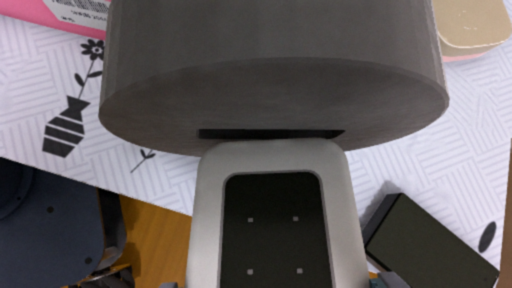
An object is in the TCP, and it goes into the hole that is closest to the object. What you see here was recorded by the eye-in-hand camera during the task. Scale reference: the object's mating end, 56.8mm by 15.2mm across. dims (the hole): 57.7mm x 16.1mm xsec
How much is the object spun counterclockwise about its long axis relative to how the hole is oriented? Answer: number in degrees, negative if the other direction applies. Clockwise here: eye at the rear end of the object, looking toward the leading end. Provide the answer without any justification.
11
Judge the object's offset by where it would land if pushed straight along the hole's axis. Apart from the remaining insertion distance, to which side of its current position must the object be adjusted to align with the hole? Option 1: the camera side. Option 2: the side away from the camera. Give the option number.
1
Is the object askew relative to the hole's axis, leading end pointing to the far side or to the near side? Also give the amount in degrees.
Far side, 19°
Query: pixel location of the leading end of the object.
x=271, y=146
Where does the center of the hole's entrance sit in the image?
x=269, y=134
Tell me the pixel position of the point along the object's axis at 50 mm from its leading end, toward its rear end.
x=275, y=279
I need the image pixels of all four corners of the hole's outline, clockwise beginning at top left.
x=193, y=128, x=348, y=129, x=332, y=139, x=197, y=139
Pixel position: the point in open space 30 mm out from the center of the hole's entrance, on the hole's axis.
x=272, y=212
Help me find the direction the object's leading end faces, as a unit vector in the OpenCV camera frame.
[0.00, -0.85, 0.52]
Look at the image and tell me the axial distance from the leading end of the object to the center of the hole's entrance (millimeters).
3.6 mm
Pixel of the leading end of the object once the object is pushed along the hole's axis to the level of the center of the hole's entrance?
x=270, y=138
